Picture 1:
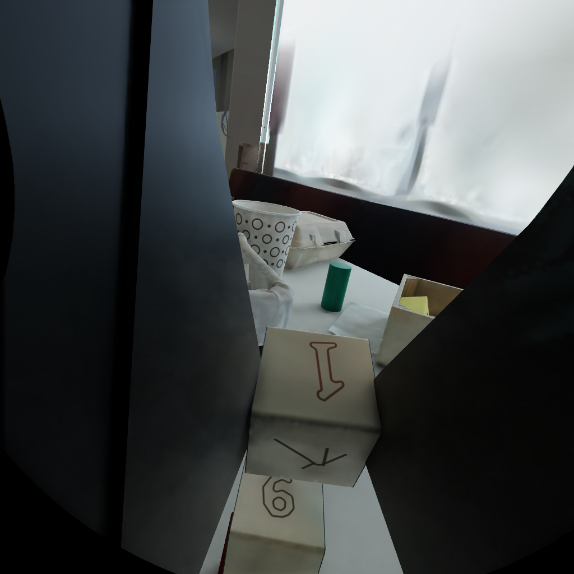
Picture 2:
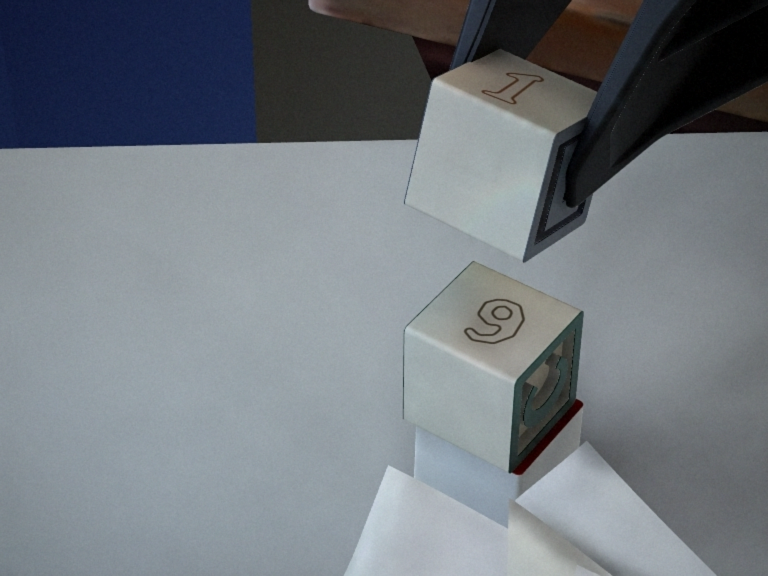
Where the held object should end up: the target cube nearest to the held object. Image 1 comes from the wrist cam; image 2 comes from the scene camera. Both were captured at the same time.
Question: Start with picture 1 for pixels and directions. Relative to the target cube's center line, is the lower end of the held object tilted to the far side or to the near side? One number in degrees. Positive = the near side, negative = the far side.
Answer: -16.7
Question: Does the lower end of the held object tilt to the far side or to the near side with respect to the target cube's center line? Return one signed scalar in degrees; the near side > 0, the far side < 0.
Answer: -16.7
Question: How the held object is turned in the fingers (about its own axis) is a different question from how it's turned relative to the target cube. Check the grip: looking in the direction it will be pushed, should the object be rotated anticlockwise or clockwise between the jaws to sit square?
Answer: It should be rotated clockwise between the jaws.
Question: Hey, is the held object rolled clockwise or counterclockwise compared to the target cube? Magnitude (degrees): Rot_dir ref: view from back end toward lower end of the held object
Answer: 1.3° counterclockwise
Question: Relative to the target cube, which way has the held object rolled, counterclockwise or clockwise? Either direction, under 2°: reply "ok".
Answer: ok
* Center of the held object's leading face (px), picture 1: (300, 431)
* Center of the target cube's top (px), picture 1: (281, 496)
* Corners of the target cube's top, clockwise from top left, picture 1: (245, 453), (322, 467), (326, 551), (227, 533)
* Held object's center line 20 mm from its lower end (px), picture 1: (309, 393)
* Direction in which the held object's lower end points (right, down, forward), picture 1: [-0.09, 0.80, 0.60]
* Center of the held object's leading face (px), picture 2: (495, 214)
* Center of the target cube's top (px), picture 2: (494, 318)
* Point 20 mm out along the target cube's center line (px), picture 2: (498, 252)
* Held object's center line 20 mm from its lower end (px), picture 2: (517, 134)
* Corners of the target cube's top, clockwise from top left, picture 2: (402, 327), (474, 258), (585, 309), (516, 382)
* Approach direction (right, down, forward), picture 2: [-0.01, 0.75, 0.66]
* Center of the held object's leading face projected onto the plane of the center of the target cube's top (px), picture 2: (489, 315)
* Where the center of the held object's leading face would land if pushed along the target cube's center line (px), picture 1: (285, 497)
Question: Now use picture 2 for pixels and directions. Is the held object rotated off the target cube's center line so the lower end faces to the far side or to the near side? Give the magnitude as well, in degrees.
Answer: 13.0° to the near side
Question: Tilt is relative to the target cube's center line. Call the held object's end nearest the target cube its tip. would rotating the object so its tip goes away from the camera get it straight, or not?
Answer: yes
